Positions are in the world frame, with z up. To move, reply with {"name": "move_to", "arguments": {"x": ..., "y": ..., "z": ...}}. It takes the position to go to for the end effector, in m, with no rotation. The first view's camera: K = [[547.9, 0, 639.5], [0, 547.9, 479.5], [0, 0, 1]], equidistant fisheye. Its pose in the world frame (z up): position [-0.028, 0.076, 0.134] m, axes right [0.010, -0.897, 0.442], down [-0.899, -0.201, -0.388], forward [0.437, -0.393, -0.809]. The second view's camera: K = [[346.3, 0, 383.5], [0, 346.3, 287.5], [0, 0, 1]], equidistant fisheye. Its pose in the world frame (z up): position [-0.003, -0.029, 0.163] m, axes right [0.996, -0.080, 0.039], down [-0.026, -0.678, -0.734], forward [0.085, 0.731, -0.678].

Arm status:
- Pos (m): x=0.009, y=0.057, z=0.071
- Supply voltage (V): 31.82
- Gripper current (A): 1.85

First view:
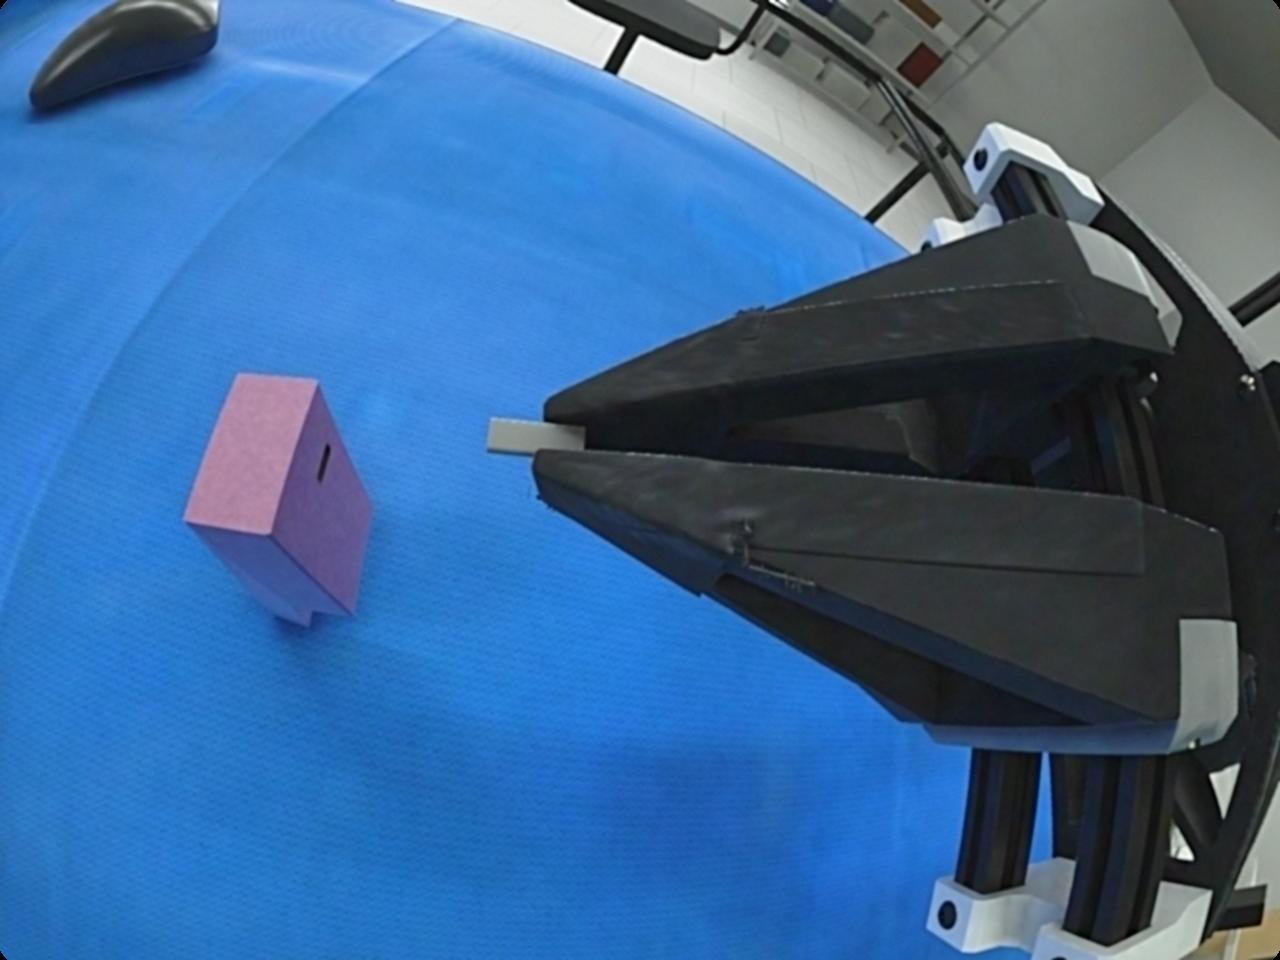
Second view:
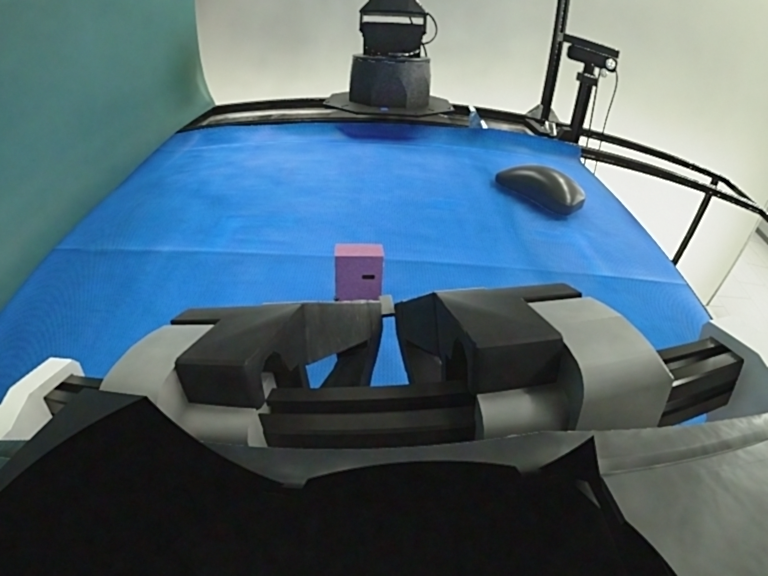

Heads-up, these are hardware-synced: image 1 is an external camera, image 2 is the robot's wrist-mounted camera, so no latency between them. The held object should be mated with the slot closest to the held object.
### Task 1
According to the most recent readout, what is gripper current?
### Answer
1.85 A

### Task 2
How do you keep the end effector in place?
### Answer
{"name": "move_to", "arguments": {"x": 0.009, "y": 0.057, "z": 0.071}}
